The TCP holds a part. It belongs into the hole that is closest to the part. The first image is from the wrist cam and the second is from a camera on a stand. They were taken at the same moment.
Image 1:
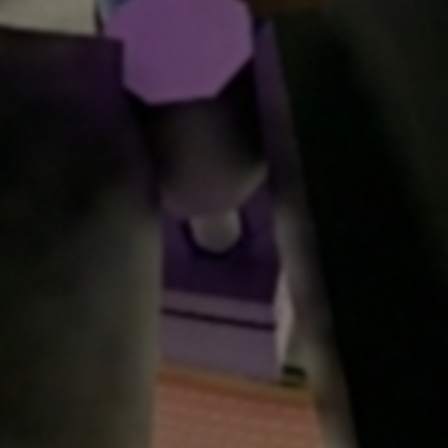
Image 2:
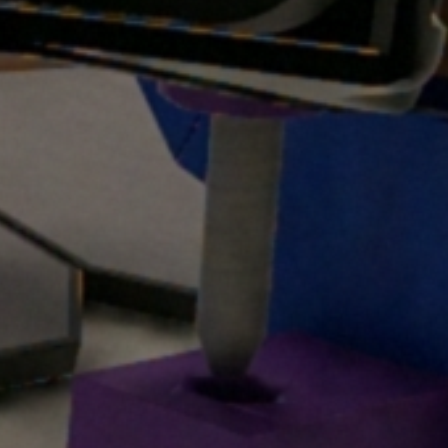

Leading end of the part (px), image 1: (219, 242)
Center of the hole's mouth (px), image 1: (217, 233)
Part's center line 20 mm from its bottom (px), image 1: (205, 178)
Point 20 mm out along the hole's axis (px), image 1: (204, 159)
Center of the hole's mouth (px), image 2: (233, 387)
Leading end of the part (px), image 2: (227, 374)
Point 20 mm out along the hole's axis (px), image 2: (260, 160)
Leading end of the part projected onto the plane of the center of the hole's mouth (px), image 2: (225, 393)
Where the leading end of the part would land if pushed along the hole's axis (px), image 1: (220, 247)
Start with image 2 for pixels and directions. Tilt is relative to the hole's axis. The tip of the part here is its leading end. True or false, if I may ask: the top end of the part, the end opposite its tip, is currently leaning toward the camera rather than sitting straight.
True
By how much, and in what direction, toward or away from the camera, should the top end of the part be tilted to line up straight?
4° away from the camera
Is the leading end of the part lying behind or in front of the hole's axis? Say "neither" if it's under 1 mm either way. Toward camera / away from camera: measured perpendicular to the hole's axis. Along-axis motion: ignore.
In front
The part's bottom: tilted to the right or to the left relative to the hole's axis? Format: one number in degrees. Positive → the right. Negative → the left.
2
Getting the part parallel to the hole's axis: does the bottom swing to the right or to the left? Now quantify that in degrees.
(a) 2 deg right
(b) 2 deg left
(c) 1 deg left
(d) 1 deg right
b
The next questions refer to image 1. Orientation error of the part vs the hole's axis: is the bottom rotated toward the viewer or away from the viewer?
Away
